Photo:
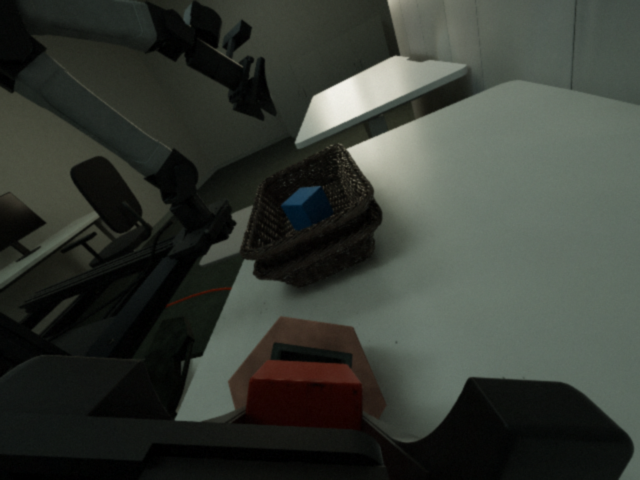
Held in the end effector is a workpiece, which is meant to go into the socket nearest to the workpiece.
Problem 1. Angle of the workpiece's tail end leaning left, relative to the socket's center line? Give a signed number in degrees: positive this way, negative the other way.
0
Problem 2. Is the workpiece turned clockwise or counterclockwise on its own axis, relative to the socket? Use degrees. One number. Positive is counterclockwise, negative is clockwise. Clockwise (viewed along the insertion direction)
5
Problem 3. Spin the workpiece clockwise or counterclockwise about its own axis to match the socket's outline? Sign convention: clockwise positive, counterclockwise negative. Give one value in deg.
5
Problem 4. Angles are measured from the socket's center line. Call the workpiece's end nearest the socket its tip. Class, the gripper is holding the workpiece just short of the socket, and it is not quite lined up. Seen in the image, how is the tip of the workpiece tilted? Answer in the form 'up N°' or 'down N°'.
up 6°
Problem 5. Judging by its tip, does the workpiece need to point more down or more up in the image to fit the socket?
down
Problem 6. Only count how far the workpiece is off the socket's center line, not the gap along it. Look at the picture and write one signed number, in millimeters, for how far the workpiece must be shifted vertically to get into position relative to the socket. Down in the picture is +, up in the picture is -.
-2.3 mm
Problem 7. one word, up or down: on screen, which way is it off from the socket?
down
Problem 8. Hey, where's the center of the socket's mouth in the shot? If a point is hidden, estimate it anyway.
(306, 393)
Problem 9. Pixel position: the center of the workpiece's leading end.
(304, 407)
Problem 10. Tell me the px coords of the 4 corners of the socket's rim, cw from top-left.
(278, 349), (345, 359), (338, 441), (264, 430)
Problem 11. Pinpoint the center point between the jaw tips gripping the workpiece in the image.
(302, 412)
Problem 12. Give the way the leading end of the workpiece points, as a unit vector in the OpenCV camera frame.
[-0.03, 0.26, 0.96]
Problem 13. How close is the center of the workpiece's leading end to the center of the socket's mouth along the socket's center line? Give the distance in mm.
Can't tell exactly when looking along the axis: about 21 to 44 mm. A look from the side would help.
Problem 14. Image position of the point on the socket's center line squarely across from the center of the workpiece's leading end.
(306, 403)
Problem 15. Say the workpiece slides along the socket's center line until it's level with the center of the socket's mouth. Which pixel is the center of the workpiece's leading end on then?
(305, 397)
